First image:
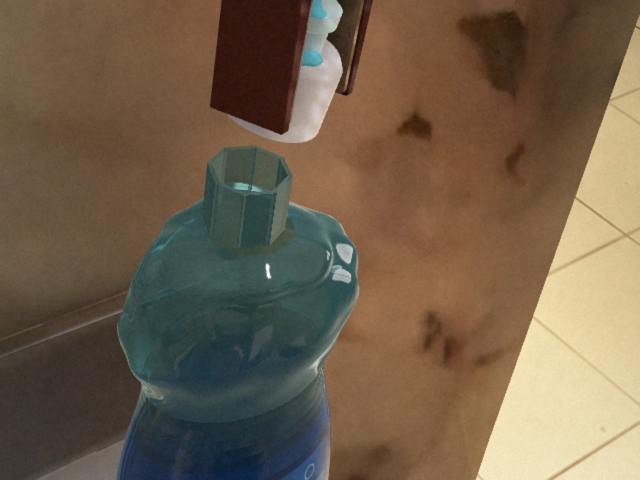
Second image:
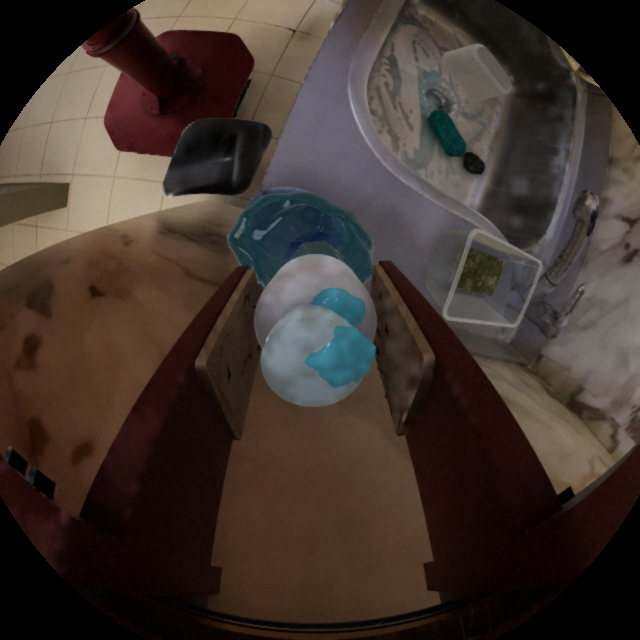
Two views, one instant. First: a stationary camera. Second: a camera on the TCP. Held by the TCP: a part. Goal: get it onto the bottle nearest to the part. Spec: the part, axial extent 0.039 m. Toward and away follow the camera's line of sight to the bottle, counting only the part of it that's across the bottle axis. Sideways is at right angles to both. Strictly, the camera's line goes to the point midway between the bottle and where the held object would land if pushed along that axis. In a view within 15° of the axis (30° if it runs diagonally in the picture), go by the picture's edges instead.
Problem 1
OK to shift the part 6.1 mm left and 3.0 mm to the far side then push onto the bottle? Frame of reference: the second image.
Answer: No. That move goes the wrong way. Swing the part's back end 6 degrees right and 12 degrees to the far side, pivoting on its leading end. Move the part 6.1 mm right and 3.0 mm to the far side. Then push it straight on.
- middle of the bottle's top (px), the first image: (250, 169)
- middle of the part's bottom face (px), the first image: (269, 111)
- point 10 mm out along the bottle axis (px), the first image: (253, 142)
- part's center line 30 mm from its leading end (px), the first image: (304, 23)
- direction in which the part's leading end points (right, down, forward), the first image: [-0.35, 0.77, 0.54]
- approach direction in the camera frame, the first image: [-0.13, 0.76, 0.63]
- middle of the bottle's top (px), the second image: (324, 282)
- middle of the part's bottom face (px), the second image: (315, 302)
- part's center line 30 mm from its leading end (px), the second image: (315, 344)
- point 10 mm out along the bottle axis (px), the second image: (330, 292)
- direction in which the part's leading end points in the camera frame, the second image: [-0.02, -0.36, 0.93]
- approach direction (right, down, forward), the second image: [-0.19, -0.49, 0.85]
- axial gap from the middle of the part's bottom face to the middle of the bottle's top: 17.6 mm
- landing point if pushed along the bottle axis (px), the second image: (307, 282)
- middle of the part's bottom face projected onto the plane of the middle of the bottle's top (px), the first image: (263, 159)
